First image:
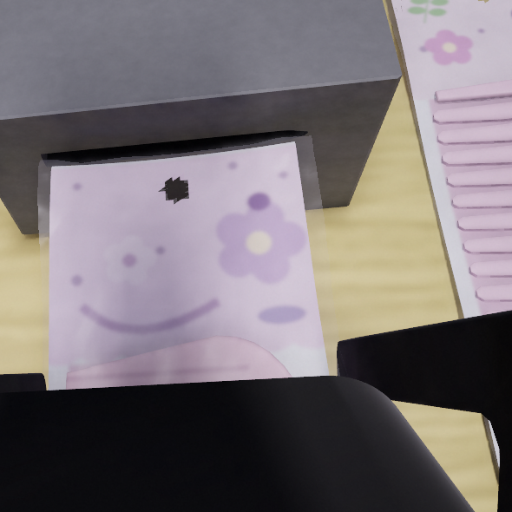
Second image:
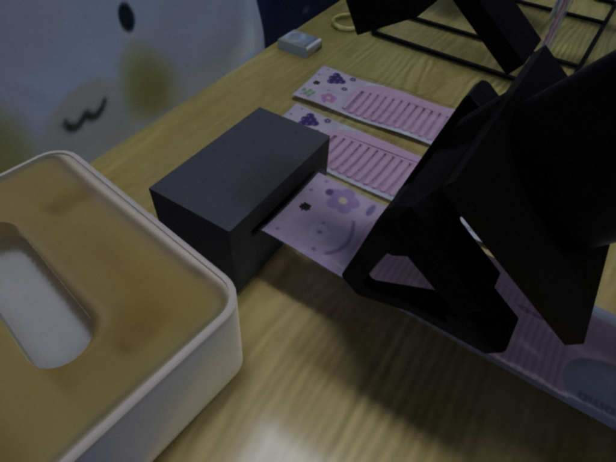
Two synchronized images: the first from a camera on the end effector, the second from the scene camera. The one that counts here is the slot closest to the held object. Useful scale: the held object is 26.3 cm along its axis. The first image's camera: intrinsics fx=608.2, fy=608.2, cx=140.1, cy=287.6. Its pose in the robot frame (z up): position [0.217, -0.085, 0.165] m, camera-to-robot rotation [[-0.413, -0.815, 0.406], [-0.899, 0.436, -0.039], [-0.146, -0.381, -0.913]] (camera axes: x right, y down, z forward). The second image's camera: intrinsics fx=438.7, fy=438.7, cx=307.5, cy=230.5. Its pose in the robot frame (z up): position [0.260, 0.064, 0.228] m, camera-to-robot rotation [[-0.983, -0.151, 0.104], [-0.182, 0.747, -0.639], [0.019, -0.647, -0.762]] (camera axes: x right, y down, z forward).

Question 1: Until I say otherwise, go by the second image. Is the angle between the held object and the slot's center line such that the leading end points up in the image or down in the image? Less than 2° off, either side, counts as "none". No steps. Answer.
none

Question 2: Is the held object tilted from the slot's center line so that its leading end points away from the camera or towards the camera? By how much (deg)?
Towards, 1°

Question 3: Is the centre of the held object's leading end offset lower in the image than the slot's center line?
No

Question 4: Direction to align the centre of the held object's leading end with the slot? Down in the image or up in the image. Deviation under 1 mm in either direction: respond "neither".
Down

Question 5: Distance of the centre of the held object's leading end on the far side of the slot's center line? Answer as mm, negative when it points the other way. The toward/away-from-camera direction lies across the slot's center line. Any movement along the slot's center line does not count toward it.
-3.5

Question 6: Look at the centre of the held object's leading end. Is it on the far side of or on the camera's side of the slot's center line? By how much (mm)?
Camera's side, 3.5 mm
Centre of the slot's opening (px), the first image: (172, 148)
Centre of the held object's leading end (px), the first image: (173, 149)
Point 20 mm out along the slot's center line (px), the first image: (177, 219)
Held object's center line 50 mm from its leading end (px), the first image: (189, 352)
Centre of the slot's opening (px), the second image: (285, 201)
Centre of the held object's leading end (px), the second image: (290, 197)
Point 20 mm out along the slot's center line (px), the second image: (313, 215)
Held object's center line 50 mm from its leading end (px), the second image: (366, 235)
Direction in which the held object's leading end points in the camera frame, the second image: [-0.84, -0.43, 0.32]
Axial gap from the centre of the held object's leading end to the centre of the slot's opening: 3.7 mm
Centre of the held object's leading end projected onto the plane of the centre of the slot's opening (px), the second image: (285, 195)
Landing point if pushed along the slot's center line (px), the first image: (172, 136)
